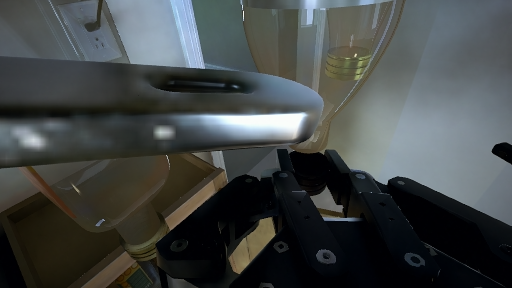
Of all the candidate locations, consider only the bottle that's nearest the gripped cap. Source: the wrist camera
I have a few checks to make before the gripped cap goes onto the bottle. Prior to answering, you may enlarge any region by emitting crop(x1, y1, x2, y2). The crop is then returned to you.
crop(250, 100, 350, 200)
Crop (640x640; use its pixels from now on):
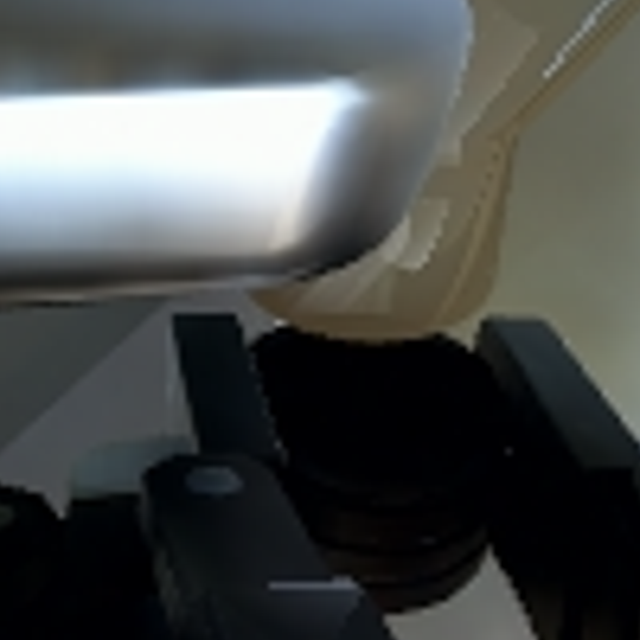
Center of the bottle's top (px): (362, 259)
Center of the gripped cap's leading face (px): (371, 396)
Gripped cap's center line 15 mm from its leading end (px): (354, 500)
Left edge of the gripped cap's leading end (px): (230, 376)
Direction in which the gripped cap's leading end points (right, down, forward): [0.00, -0.81, -0.59]
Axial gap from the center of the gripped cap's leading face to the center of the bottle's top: 17.9 mm
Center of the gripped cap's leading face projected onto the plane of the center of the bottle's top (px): (384, 259)
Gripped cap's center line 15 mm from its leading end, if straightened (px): (362, 497)
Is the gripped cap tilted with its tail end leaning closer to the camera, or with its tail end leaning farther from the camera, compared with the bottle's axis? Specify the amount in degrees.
Closer, 2 degrees
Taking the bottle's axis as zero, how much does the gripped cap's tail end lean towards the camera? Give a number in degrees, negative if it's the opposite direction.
2
